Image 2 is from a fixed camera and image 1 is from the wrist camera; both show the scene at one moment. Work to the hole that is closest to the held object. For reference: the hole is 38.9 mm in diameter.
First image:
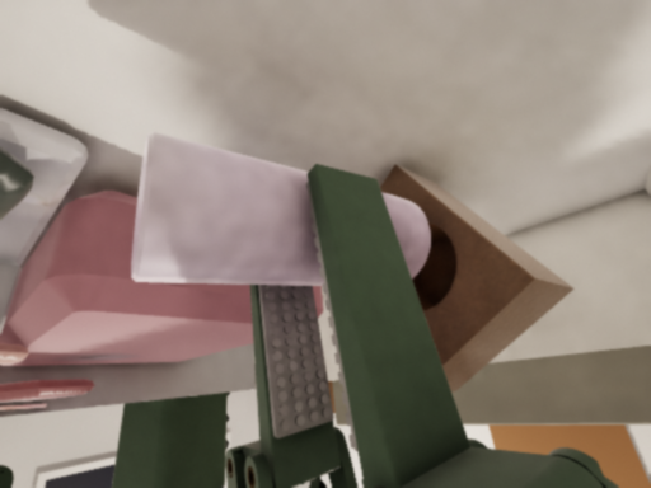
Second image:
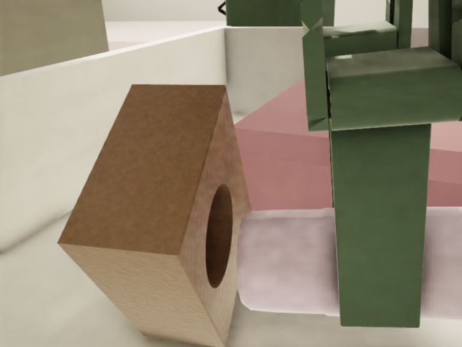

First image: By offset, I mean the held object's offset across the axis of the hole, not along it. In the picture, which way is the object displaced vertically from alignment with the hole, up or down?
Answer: Up

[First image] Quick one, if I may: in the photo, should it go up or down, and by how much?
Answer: Down, 8.3 mm

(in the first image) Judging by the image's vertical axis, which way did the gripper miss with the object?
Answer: Up

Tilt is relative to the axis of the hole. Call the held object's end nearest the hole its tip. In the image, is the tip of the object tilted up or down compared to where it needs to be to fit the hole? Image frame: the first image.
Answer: up

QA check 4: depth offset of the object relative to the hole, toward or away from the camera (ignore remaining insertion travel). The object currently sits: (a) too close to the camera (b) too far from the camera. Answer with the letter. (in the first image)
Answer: b

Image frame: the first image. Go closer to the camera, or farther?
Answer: Closer.

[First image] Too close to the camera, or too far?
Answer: Too far.
